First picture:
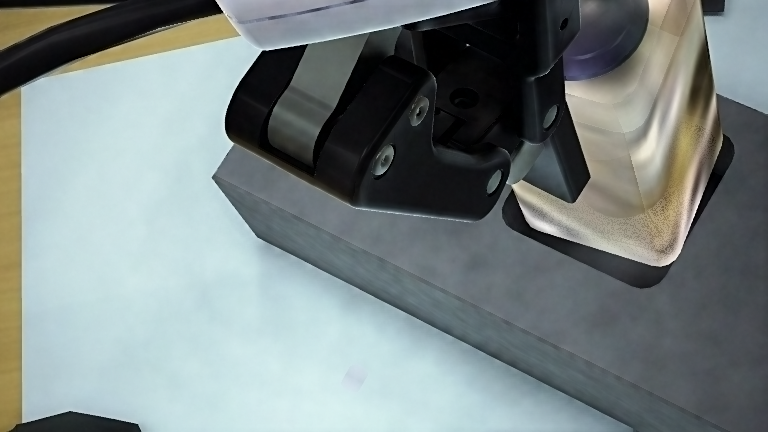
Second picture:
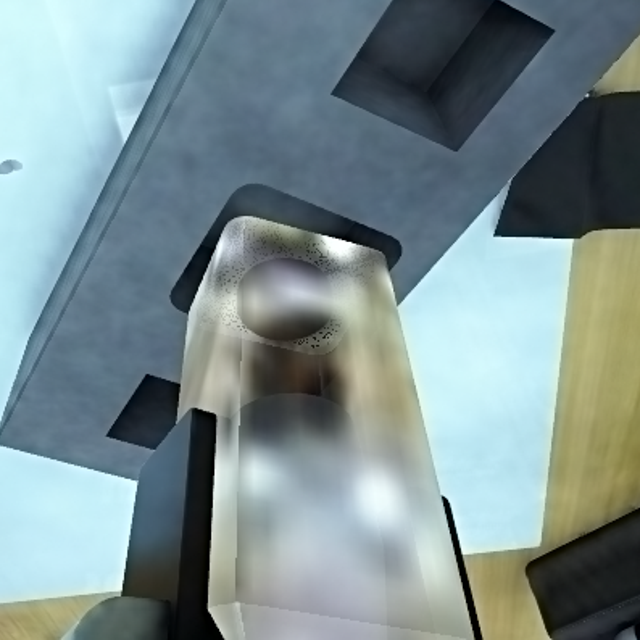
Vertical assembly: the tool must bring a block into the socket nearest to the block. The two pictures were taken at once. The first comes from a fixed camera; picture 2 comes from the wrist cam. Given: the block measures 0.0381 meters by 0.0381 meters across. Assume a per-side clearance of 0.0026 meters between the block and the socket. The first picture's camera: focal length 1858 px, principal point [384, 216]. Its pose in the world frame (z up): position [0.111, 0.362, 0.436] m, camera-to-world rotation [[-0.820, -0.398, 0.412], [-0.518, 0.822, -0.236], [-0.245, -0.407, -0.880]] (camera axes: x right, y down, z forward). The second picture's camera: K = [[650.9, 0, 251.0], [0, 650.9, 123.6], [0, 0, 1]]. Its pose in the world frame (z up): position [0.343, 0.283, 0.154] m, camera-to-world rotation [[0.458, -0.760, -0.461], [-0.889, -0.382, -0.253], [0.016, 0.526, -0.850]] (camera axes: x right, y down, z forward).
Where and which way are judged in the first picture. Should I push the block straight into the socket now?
No. Roll the block 8 deg clockwise, as seen from its tail end. Then push it straight in.

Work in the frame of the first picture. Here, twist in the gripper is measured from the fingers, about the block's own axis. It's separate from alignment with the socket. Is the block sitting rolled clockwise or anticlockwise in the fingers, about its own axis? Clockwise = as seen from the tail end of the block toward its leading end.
Anticlockwise
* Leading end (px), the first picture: [623, 177]
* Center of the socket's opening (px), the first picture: [617, 181]
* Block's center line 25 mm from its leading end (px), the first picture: [610, 131]
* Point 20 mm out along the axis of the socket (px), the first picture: [605, 144]
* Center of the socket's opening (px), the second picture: [283, 275]
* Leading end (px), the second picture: [284, 287]
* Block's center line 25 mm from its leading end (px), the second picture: [288, 381]
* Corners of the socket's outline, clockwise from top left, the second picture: [243, 175], [412, 244], [316, 357], [162, 305]
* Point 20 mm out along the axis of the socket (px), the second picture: [289, 344]
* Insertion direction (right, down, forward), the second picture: [-0.02, -0.53, 0.85]
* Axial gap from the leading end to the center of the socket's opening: 2.1 mm
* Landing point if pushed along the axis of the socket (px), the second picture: [283, 281]
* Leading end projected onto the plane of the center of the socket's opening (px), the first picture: [624, 181]
